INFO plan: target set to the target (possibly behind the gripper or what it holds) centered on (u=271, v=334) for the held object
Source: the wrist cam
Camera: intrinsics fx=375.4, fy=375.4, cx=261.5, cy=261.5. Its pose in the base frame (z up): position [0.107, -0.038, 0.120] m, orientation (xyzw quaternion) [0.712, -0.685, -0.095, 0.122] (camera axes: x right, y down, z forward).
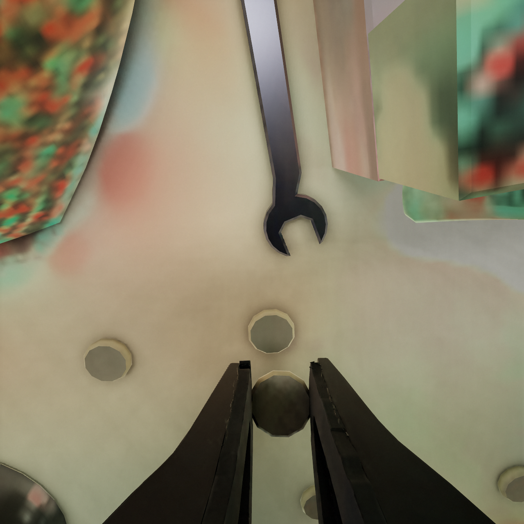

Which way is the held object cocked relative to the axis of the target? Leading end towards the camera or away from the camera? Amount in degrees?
Away, 26 deg
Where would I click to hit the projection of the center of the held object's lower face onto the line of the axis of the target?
[278, 394]
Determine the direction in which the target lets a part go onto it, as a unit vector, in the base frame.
[0.00, 0.00, -1.00]
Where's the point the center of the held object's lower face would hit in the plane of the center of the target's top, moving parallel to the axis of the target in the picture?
[273, 339]
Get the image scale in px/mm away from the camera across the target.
2.6
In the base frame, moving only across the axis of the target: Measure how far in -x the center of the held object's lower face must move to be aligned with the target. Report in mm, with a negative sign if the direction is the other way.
-2.0
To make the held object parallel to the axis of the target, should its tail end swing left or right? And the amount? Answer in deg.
0 deg
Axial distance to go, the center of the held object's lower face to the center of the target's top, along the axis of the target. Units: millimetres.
32.1 mm
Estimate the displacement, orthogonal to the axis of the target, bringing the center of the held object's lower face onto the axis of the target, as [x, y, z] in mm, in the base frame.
[2.0, 0.6, 0.0]
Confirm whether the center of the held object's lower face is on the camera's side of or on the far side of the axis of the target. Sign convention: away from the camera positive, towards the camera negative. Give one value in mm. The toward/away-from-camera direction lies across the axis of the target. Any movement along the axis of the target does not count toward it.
+2.0
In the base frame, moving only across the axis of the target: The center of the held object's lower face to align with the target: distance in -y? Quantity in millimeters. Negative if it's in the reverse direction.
-0.6
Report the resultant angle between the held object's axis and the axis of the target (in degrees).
26 deg
